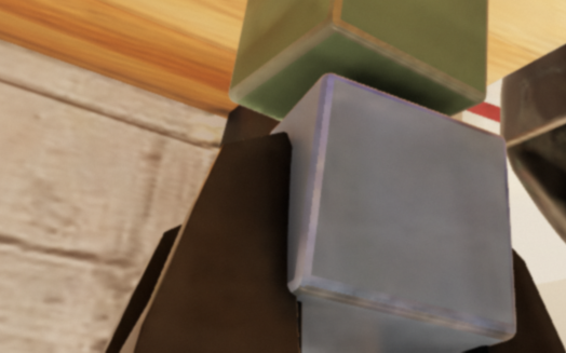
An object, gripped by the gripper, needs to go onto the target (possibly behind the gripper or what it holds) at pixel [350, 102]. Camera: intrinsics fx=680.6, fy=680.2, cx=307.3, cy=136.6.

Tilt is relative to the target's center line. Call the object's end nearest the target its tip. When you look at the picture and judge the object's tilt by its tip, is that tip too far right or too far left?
The tip is too far left.
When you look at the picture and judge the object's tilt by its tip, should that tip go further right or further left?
The tip should go further right.
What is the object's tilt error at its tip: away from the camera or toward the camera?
The tip is off by 7° away from the camera.
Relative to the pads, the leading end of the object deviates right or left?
Left
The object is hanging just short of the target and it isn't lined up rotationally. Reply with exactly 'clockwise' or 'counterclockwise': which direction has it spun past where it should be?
counterclockwise
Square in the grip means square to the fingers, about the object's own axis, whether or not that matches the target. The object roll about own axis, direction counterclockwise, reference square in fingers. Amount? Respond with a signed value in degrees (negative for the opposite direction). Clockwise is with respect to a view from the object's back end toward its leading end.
1
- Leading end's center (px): (365, 149)
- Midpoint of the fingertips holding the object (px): (344, 221)
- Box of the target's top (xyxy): [222, 22, 490, 158]
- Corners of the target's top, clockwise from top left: (222, 99), (333, 22), (490, 104), (362, 158)
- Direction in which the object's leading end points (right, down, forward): [0.06, -0.84, 0.53]
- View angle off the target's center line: 61 degrees
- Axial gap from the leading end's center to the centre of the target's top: 7.9 mm
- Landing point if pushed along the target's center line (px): (369, 103)
